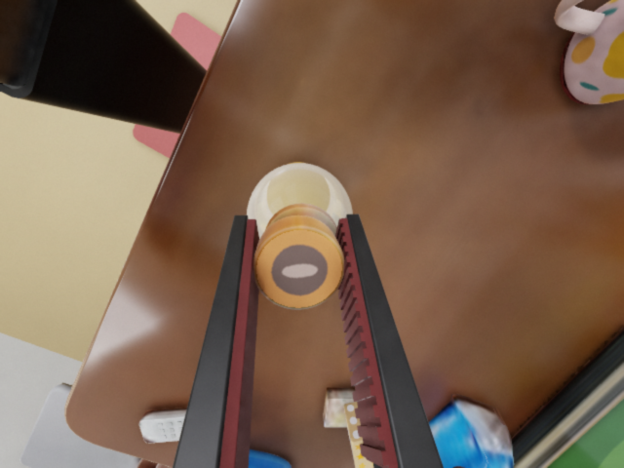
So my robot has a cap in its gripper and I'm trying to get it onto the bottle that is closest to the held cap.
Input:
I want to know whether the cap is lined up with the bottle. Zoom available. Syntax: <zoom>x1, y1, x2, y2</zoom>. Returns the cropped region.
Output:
<zoom>250, 170, 380, 300</zoom>
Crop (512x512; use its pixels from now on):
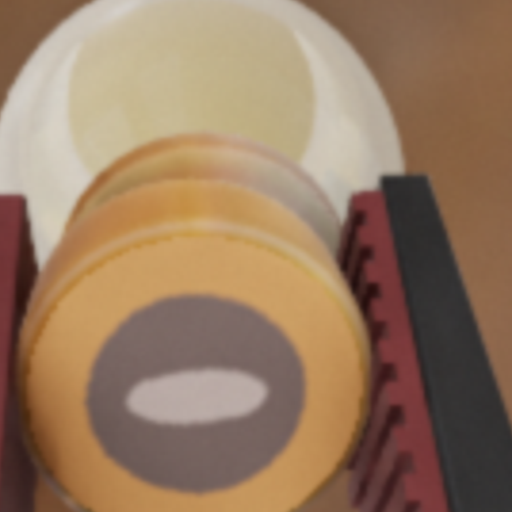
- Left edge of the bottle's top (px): (57, 301)
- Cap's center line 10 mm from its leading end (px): (195, 378)
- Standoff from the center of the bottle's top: 13 mm
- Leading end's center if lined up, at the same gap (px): (209, 335)
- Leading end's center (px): (190, 336)
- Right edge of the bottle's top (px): (352, 285)
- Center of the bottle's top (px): (206, 293)

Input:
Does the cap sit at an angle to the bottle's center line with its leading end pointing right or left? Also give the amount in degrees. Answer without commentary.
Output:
1.6° left
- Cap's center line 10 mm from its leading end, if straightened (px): (192, 377)
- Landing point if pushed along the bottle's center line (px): (189, 293)
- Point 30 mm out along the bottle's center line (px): (215, 411)

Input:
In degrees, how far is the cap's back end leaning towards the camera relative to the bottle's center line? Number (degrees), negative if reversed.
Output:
-1.0
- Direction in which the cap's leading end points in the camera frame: [-0.09, -0.30, 0.95]

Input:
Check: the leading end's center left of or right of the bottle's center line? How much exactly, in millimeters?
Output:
2 mm left
